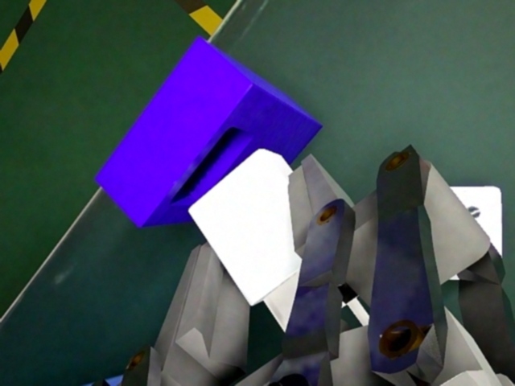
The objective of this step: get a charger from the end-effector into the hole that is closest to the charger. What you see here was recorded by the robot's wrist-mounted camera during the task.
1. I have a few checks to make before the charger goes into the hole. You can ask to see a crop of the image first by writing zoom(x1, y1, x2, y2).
zoom(130, 90, 350, 310)
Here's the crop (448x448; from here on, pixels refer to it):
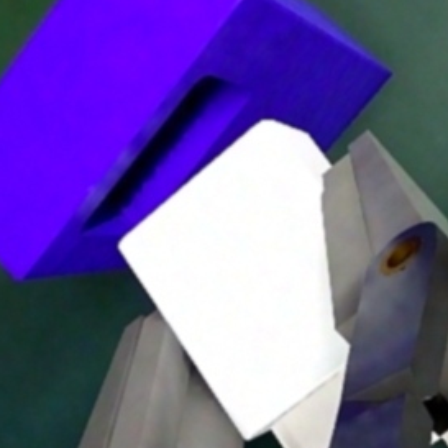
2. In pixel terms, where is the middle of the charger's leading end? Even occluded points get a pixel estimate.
(213, 187)
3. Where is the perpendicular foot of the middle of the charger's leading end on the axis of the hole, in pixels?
(201, 192)
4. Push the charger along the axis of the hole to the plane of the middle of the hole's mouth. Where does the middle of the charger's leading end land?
(180, 155)
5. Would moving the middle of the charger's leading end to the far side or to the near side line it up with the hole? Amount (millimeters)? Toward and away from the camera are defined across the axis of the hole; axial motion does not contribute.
2.6 mm to the near side
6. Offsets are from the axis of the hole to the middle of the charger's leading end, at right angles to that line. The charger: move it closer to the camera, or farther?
Closer
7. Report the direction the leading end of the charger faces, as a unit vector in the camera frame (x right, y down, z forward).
[-0.56, -0.79, 0.25]
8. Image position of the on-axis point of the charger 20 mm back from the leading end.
(273, 272)
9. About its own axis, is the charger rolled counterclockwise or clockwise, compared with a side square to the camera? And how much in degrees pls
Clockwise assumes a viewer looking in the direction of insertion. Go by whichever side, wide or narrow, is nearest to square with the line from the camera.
17° counterclockwise
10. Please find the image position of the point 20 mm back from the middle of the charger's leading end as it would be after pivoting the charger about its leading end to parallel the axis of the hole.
(287, 259)
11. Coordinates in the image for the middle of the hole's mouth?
(168, 160)
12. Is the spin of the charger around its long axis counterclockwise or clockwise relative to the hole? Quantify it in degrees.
1° clockwise
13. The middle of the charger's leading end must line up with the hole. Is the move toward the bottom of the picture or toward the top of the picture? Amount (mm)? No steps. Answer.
2.3 mm down
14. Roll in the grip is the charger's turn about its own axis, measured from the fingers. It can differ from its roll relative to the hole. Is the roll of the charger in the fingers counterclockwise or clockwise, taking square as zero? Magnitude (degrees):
0°
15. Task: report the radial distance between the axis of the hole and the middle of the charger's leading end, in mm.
3.5
